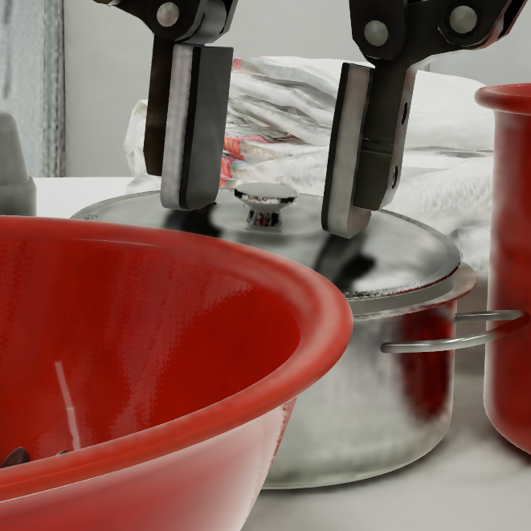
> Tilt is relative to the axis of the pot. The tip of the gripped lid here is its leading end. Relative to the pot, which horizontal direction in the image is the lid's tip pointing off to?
Left
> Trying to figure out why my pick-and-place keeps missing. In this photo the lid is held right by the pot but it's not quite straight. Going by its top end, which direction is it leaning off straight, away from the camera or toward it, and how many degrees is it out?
Toward the camera, 5°
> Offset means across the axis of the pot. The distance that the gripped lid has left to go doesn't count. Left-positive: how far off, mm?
0.7 mm
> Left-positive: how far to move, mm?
-0.7 mm
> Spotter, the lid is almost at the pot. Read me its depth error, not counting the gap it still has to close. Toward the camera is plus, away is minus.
-2.4 mm
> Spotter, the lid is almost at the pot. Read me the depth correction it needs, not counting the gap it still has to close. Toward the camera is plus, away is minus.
+2.4 mm
